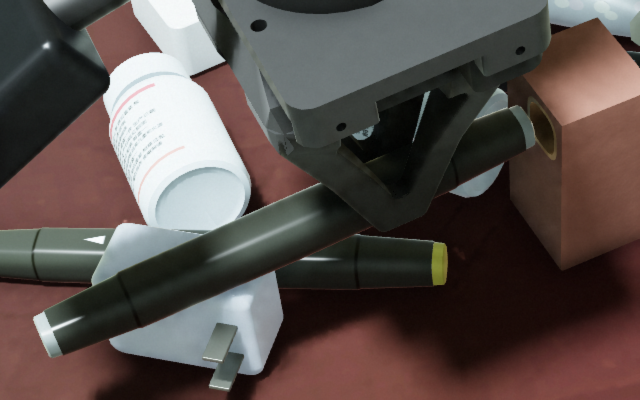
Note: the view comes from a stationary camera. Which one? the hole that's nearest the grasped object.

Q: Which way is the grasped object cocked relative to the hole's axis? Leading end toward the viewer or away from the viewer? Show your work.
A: Leading end at (527, 124)
50 mm back along its center line: (366, 195)
If it were straight, that would be at (366, 188)
The difference has a component of 2.7 px away from the viewer
At about 0.84 px/mm, that's 2.7 / 0.84 = 3.2 mm
Its rear end leans asin(3.2 / 50) = 4° that way, so its leading end points toward the viewer
Answer: toward
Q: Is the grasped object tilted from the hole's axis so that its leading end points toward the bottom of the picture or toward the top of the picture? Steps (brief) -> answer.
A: Leading end at (527, 124)
50 mm back along its center line: (366, 195)
If it were straight, that would be at (366, 188)
The difference has a component of 5.8 px toward the bottom of the picture
At about 3.62 px/mm, that's 5.8 / 3.62 = 1.6 mm
Its rear end leans asin(1.6 / 50) = 2° that way, so its leading end points toward the top of the picture
Answer: up
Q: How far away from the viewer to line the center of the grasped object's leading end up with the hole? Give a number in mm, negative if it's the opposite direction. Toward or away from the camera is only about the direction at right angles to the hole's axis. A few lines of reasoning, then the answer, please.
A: Leading end at (527, 124), hole at (541, 128)
Gap along the axis ≈ 3.0 mm
Pushed straight in, it lands at (536, 120)
Its miss has a component of 2.2 px away from the viewer
Scale that way ≈ 1.17 px/mm
Offset = 2.2 / 1.17 = 1.9 mm
Answer: -1.9
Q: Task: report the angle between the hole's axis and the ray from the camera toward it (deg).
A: 71°
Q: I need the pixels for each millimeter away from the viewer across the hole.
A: 1.2
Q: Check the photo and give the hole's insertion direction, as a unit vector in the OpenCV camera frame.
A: [0.91, -0.36, 0.21]
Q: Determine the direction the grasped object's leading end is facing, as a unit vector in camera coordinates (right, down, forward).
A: [0.91, -0.40, 0.14]
